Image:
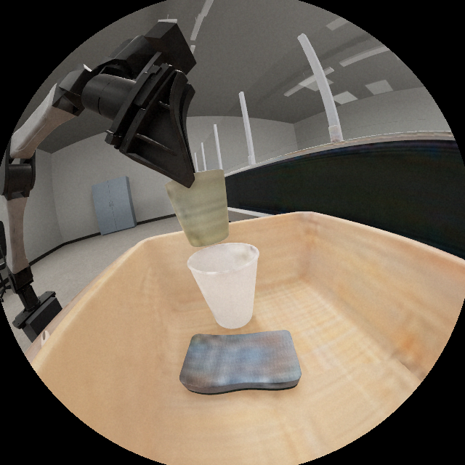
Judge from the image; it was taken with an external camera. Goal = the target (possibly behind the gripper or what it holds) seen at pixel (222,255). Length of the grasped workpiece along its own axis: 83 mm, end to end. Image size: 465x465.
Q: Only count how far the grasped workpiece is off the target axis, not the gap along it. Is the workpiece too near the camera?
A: No
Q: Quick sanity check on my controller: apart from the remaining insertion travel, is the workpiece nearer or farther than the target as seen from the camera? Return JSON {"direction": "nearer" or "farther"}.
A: {"direction": "farther"}
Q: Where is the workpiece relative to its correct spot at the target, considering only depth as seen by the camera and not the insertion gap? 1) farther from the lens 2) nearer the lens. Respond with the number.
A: 1
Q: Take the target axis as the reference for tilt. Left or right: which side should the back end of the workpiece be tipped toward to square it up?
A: Right
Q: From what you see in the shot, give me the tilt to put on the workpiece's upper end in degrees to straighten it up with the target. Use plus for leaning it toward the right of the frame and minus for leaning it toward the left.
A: 5°
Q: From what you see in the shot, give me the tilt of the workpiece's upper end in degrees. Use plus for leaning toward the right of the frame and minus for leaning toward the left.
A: -5°
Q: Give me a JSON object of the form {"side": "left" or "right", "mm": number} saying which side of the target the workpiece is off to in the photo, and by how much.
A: {"side": "left", "mm": 12}
